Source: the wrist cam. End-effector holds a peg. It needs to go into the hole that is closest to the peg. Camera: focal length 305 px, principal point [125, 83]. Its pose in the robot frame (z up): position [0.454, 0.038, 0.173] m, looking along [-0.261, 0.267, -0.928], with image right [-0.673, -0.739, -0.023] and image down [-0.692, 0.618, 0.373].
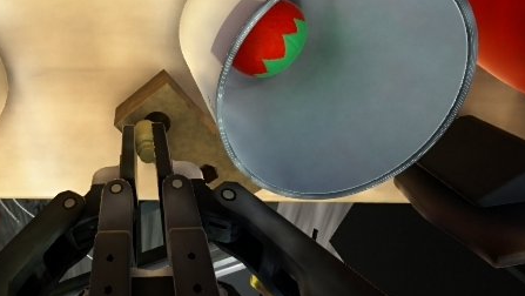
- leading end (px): [145, 130]
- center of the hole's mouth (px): [156, 123]
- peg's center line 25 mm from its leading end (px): [147, 155]
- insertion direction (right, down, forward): [0.02, -0.37, 0.93]
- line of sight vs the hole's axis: 30°
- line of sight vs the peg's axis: 29°
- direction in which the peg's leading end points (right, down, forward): [0.03, -0.34, 0.94]
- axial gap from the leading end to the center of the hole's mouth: 2 mm
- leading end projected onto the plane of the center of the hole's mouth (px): [145, 128]
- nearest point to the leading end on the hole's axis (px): [157, 125]
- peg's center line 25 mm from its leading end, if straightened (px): [147, 156]
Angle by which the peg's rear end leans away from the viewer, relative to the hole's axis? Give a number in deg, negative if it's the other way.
-2
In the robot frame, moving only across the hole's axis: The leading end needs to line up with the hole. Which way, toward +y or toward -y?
-y
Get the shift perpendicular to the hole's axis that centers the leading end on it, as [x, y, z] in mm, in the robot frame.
[-2.1, -6.6, 0.0]
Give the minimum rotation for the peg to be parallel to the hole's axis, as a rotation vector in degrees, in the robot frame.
[-1, -2, 0]
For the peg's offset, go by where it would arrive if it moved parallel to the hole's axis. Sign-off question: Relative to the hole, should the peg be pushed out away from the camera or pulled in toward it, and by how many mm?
In toward the camera, 2 mm
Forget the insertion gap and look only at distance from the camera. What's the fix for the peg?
Move it toward the camera.
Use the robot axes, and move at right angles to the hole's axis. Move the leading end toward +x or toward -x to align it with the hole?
-x
